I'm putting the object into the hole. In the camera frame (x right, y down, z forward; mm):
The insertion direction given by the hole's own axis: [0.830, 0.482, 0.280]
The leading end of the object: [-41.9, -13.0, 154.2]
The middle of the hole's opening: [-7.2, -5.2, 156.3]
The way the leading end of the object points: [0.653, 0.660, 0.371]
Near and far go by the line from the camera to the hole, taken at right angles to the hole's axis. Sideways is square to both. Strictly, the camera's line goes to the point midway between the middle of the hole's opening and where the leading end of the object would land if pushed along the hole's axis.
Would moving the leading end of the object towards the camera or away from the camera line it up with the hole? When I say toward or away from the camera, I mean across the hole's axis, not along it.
Towards

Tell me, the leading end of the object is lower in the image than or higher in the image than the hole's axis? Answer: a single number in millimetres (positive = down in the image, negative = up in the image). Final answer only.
10.4

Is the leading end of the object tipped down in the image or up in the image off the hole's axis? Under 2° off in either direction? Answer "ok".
Down

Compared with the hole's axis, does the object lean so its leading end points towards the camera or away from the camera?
Away
